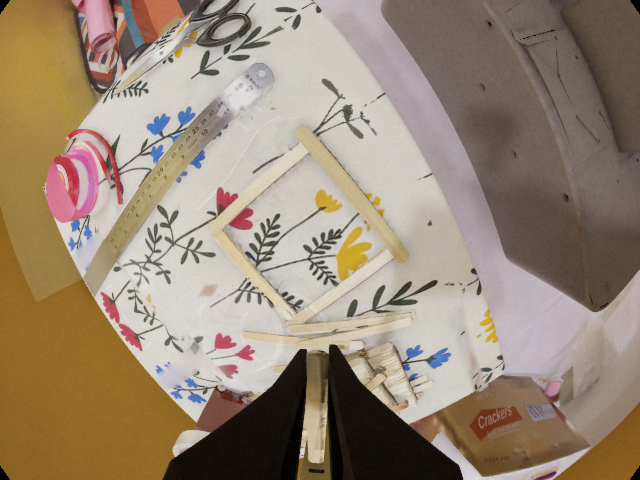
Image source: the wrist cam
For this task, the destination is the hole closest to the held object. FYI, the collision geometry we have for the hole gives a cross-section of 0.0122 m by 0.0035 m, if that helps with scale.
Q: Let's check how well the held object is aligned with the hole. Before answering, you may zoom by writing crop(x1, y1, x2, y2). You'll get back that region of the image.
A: crop(260, 380, 360, 480)
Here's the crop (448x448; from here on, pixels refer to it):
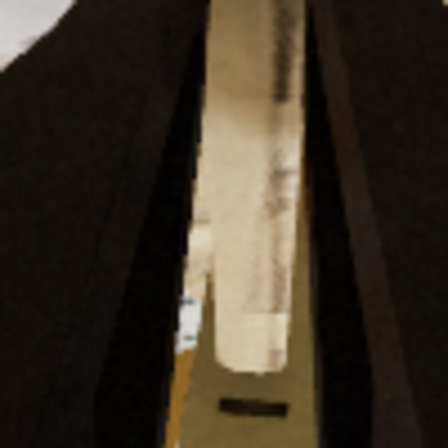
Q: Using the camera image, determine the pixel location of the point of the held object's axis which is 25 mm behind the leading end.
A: (252, 311)
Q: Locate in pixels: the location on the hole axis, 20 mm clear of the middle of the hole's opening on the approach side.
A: (251, 355)
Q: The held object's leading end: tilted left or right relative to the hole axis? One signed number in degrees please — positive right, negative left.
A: -1
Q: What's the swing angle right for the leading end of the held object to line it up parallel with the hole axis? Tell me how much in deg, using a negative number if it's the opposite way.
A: +1
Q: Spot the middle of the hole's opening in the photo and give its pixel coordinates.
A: (252, 408)
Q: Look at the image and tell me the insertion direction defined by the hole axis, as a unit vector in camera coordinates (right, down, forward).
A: [0.00, 0.97, 0.23]
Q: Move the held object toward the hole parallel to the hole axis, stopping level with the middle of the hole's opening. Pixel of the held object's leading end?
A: (253, 421)
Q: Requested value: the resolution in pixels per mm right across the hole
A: 5.9
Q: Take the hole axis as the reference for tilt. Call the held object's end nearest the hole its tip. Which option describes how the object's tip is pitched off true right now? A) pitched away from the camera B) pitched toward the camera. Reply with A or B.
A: A
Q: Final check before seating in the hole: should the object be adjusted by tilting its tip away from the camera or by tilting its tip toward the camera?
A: It should be adjusted by tilting its tip 9° toward the camera.
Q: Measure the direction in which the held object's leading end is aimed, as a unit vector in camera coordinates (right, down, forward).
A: [-0.02, 0.93, 0.37]
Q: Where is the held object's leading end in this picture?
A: (251, 368)
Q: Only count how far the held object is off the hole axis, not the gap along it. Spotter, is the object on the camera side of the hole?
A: Yes
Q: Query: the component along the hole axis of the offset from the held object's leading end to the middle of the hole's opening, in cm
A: 2.08 cm
